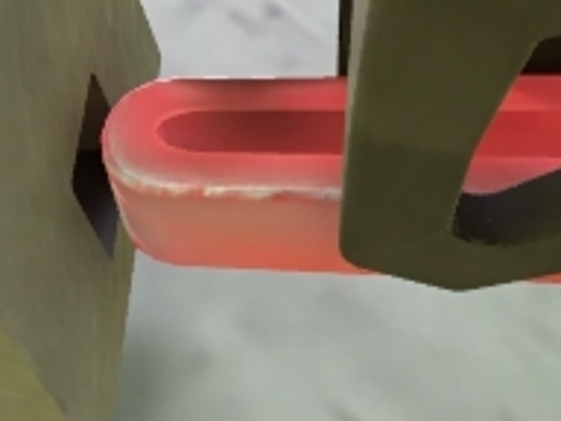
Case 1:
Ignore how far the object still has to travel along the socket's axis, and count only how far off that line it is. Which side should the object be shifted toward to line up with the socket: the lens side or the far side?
the far side

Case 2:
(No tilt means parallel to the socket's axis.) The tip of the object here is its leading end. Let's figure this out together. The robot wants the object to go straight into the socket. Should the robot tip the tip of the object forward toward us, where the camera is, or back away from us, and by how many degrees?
Back away from us, 6 degrees.

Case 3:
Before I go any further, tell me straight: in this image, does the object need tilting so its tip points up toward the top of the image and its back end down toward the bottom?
No

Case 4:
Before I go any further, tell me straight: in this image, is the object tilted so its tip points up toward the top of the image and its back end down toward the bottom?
Yes
